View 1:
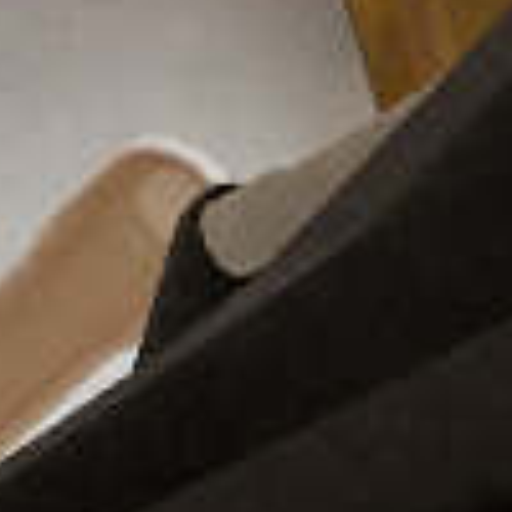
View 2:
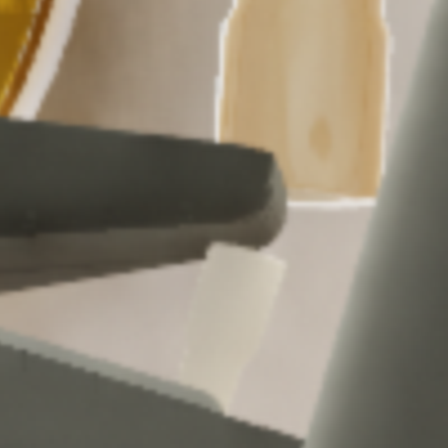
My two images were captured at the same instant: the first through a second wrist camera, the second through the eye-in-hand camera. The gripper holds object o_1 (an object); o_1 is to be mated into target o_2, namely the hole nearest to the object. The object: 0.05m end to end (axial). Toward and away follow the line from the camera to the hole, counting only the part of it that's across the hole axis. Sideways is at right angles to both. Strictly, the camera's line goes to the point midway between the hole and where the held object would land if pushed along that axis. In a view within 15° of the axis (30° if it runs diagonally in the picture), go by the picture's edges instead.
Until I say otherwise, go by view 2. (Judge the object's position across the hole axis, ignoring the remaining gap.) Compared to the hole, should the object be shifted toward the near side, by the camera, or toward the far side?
Toward the far side, 3.2 mm.
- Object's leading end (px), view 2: [250, 249]
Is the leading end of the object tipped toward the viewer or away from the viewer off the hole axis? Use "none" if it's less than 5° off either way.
Toward
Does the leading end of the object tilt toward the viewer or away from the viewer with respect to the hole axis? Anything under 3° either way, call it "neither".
Toward
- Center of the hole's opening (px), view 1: [174, 209]
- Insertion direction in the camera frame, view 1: [-0.48, 0.65, 0.58]
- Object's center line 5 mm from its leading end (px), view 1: [292, 201]
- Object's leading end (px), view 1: [223, 242]
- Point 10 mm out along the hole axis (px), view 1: [262, 113]
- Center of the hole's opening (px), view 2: [296, 192]
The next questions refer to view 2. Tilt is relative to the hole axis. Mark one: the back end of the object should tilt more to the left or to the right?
right
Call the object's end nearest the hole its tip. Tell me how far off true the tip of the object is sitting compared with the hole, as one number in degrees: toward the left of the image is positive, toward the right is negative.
-17°
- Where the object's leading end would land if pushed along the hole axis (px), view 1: [194, 273]
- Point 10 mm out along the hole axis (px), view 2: [291, 380]
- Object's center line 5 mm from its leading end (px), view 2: [220, 339]
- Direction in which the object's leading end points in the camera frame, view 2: [0.31, -0.95, 0.03]
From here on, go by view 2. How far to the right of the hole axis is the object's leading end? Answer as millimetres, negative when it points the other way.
-2.4
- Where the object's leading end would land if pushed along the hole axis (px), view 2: [251, 185]
